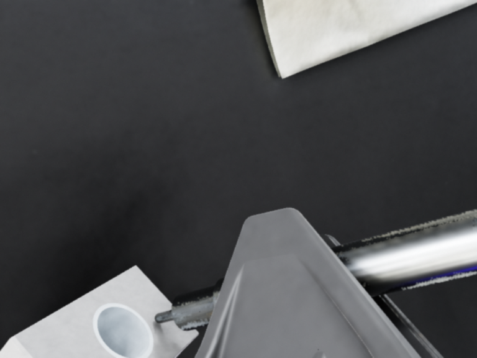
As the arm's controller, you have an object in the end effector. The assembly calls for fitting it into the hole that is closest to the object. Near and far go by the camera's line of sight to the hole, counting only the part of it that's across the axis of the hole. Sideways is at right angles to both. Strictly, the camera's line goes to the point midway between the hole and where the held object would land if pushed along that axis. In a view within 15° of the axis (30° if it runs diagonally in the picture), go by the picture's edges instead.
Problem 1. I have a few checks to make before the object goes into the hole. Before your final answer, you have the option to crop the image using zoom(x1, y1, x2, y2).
zoom(60, 178, 240, 358)
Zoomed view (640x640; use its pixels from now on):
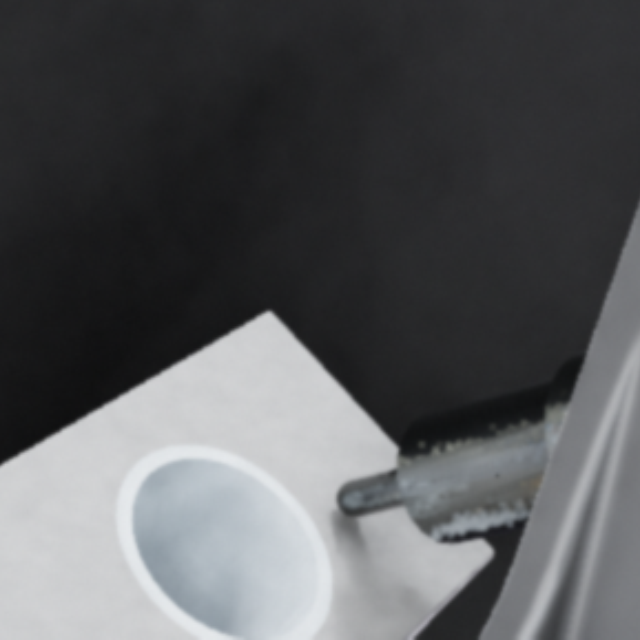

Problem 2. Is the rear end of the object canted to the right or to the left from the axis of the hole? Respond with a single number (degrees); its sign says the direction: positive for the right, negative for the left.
+22

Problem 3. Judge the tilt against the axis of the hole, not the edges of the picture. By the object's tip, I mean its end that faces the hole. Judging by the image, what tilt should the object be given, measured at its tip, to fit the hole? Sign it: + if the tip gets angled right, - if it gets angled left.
22°

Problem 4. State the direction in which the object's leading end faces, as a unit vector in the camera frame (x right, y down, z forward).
[-0.76, 0.31, 0.58]

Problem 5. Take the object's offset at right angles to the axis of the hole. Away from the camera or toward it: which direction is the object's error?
Away from the camera.

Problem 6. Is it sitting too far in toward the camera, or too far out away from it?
Too far out away from it

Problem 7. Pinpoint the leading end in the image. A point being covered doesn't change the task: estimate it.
[342, 501]

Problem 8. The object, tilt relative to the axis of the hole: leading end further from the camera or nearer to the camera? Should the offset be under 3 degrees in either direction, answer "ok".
further

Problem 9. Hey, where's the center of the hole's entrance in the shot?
[227, 546]

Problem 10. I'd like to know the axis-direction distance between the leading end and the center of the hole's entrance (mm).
1 mm
